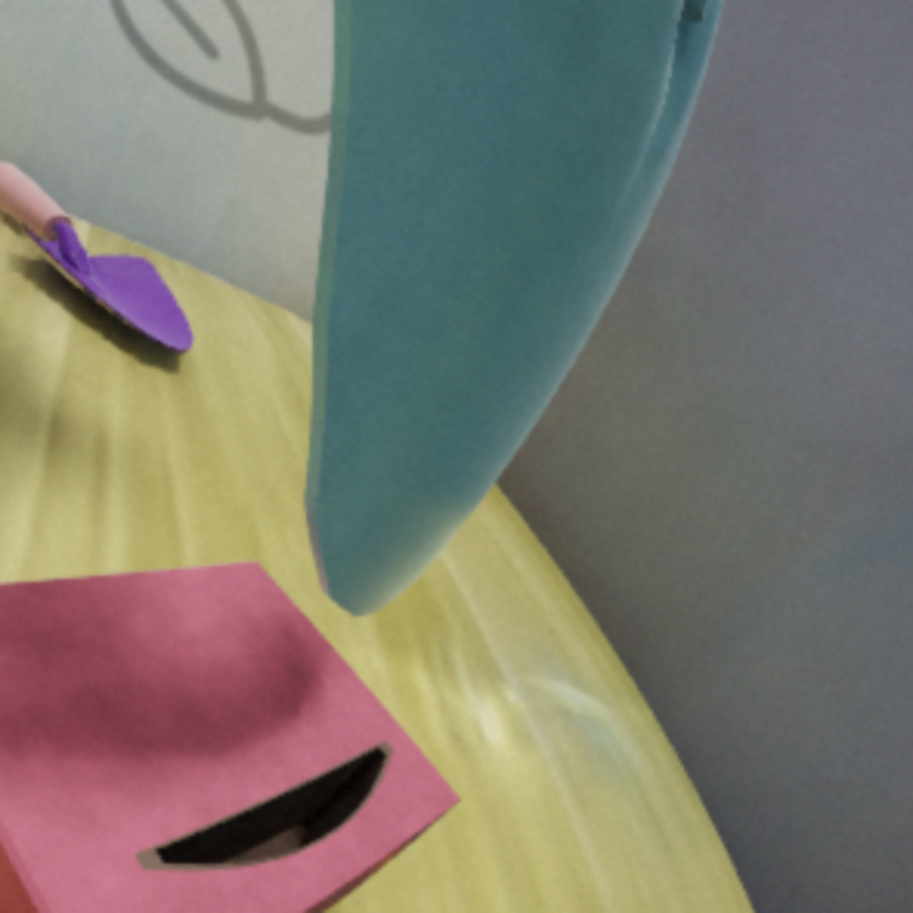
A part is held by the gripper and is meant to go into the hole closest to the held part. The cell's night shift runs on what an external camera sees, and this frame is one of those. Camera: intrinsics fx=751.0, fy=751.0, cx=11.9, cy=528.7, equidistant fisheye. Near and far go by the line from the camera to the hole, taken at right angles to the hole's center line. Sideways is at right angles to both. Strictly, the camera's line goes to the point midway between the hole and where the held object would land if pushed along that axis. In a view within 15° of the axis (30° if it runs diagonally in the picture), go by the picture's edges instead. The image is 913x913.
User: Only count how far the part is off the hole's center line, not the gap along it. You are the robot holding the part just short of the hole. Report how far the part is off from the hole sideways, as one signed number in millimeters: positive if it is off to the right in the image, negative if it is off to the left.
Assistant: -9.7 mm
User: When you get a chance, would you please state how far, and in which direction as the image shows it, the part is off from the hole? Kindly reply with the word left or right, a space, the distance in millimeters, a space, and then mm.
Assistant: left 9.7 mm
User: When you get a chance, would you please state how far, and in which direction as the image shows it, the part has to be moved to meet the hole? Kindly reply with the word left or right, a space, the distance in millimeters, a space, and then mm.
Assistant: right 9.7 mm
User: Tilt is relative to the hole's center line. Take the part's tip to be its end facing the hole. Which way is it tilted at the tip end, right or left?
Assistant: right
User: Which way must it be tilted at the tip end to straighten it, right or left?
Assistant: left
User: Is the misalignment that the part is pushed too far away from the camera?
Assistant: Yes
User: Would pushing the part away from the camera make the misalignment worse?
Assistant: Yes
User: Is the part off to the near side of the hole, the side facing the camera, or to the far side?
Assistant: far
